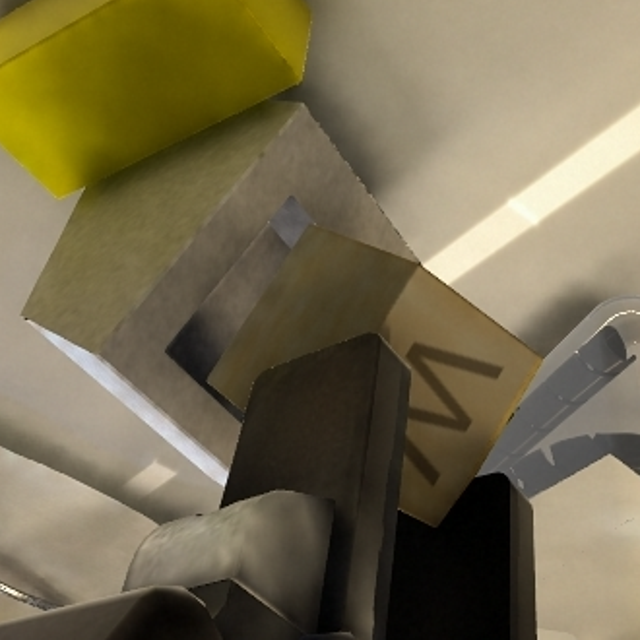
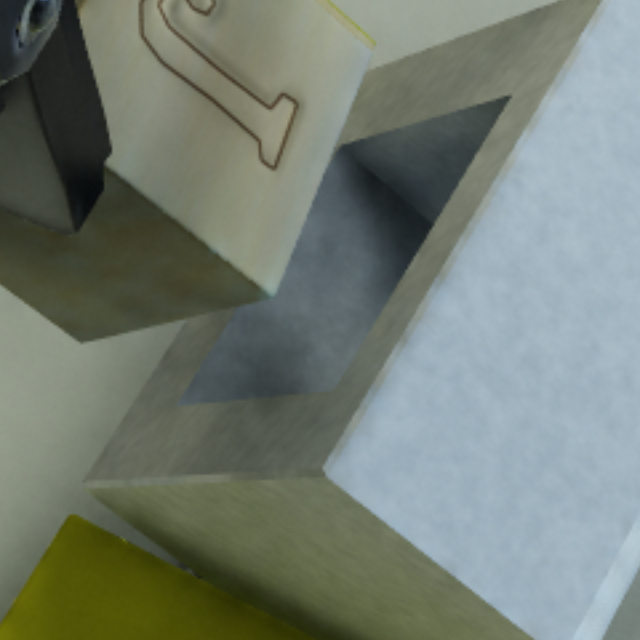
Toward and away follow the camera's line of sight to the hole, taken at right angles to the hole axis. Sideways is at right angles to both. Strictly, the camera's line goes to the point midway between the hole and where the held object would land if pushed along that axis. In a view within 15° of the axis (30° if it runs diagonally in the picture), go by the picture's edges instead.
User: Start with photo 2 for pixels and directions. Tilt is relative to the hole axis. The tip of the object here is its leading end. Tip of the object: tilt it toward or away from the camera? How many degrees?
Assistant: Toward, 10°
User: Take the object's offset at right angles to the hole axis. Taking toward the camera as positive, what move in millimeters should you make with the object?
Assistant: -2 mm
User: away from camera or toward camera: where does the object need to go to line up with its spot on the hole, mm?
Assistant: away from camera, 2 mm
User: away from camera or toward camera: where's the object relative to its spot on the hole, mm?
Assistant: toward camera, 2 mm
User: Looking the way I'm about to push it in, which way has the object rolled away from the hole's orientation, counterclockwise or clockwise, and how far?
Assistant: Counterclockwise, 12°.
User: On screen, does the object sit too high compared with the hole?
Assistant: No
